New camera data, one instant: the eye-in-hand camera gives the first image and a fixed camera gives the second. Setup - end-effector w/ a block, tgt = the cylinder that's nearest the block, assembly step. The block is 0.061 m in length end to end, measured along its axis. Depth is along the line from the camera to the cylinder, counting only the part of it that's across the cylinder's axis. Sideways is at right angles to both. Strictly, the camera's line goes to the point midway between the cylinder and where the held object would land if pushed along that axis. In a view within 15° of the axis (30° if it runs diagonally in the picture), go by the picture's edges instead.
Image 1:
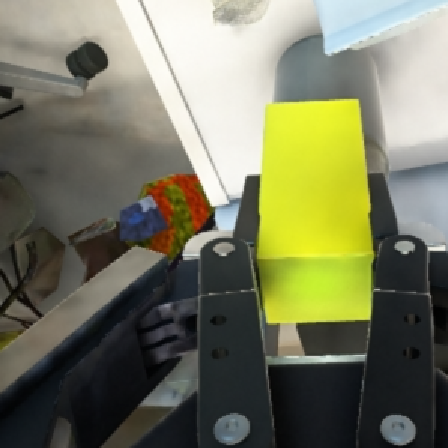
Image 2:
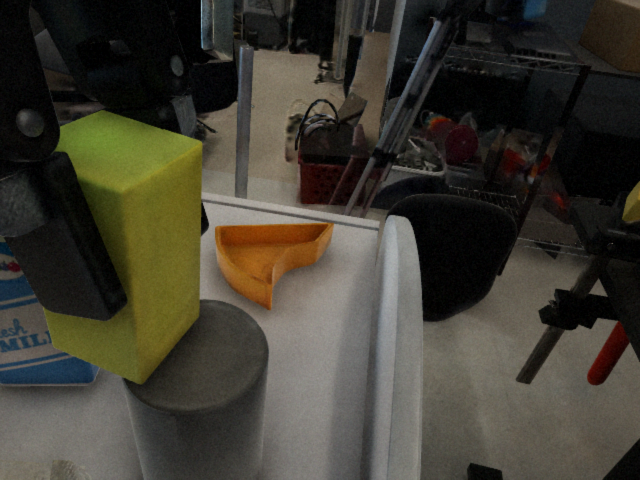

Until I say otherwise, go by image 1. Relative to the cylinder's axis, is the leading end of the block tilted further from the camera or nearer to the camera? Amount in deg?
3 degrees nearer

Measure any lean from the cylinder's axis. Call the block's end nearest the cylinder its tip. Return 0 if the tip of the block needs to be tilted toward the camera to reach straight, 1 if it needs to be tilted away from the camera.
1

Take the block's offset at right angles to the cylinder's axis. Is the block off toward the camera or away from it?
toward

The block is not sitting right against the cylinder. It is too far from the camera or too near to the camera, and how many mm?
Too near to the camera, by 19.3 mm.

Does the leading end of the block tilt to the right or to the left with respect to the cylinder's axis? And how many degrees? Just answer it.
1 degree left

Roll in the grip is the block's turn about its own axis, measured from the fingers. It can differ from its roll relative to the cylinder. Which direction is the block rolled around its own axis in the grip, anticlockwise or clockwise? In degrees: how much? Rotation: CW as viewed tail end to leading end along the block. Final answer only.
1 degree anticlockwise

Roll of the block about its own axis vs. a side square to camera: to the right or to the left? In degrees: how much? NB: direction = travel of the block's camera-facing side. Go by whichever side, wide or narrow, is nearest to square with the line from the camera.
2 degrees left

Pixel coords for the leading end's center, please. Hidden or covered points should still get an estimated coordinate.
(314, 134)

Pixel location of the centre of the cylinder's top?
(327, 173)

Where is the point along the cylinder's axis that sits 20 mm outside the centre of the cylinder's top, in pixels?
(327, 213)

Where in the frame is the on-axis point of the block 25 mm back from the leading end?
(315, 190)

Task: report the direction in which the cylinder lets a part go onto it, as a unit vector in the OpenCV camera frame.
[0.02, -0.61, 0.79]

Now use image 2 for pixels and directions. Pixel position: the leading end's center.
(131, 331)

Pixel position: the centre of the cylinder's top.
(195, 349)

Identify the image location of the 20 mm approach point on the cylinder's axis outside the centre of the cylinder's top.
(191, 301)

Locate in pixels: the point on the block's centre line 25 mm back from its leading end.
(124, 267)

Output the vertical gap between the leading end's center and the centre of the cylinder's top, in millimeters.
2.8

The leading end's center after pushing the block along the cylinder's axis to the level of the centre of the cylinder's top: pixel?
(132, 337)

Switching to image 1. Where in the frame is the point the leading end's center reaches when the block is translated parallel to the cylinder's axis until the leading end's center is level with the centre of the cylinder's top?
(314, 129)

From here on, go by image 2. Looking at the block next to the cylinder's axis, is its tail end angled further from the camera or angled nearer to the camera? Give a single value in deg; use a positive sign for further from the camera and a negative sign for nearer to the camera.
-1

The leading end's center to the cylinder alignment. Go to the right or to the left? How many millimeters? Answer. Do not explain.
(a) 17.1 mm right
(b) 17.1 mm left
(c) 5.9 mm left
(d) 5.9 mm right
a

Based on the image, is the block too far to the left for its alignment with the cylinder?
Yes
